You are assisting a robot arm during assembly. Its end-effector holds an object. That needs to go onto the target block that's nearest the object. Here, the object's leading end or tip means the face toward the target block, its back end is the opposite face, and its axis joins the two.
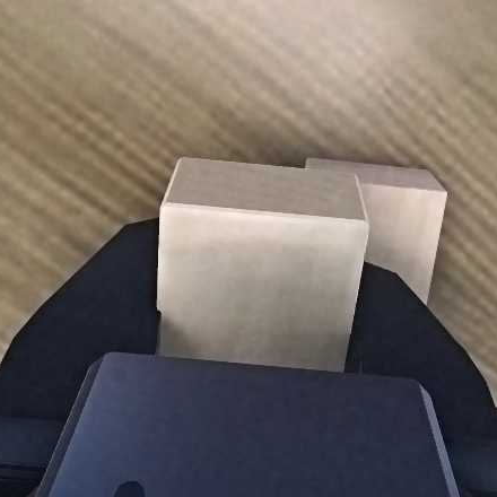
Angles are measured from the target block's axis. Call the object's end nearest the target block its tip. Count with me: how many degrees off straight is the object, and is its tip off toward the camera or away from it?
8.0 degrees, toward the camera.

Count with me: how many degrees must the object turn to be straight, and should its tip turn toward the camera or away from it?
8.0 degrees, away from the camera.

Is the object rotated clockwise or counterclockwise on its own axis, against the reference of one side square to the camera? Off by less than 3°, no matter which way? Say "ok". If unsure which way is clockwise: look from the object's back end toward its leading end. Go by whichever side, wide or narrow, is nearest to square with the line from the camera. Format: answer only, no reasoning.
ok

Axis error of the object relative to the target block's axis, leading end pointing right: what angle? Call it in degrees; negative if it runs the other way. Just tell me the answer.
3.6

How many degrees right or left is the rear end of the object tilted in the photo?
3.6° left.

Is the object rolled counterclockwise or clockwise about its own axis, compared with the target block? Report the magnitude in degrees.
1.5° counterclockwise

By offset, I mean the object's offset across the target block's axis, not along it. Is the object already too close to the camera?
Yes
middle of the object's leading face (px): (252, 316)
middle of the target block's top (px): (359, 313)
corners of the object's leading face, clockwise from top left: (178, 154), (357, 171), (312, 447), (164, 436)
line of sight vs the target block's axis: 33.8°
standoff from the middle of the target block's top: 22.0 mm
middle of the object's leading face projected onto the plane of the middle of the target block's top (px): (253, 256)
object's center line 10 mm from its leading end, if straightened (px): (251, 352)
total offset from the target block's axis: 27.4 mm
